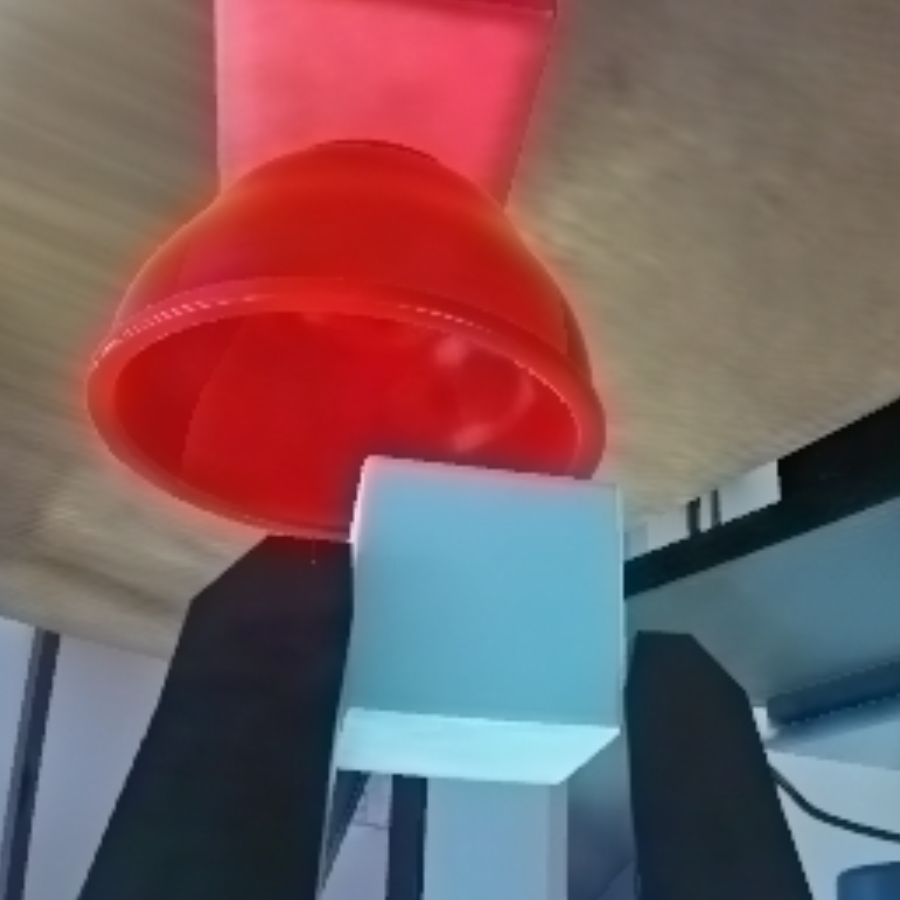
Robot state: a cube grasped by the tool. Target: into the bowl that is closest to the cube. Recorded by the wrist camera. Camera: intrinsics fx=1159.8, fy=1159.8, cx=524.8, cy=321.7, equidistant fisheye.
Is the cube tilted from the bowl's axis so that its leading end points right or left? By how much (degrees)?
right, 0.1 degrees
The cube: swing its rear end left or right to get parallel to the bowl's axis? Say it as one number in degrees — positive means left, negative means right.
-0.1
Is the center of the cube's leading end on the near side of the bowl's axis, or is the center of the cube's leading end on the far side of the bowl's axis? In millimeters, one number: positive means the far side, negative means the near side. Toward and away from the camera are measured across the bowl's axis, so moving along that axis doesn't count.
9.5
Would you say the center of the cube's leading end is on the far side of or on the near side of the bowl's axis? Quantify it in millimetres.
far side, 9.5 mm
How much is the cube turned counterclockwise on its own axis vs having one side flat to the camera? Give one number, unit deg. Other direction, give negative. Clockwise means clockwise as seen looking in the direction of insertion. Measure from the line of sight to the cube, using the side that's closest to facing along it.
-8.8
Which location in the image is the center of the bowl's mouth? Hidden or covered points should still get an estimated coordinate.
[343, 445]
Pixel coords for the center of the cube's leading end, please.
[473, 519]
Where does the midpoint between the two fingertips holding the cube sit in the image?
[467, 666]
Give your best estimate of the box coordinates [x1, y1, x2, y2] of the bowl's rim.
[111, 314, 578, 537]
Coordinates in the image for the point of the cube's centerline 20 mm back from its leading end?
[466, 720]
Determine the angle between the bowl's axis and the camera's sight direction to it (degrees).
63.2 degrees
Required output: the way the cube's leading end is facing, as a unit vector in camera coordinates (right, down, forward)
[0.01, -0.83, 0.56]
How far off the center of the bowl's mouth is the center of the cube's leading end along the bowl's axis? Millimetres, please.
2.2 mm
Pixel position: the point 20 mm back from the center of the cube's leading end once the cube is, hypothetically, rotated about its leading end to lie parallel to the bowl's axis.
[466, 721]
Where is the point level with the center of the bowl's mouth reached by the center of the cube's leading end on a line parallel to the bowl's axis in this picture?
[474, 498]
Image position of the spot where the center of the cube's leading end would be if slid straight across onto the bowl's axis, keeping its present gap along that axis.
[340, 467]
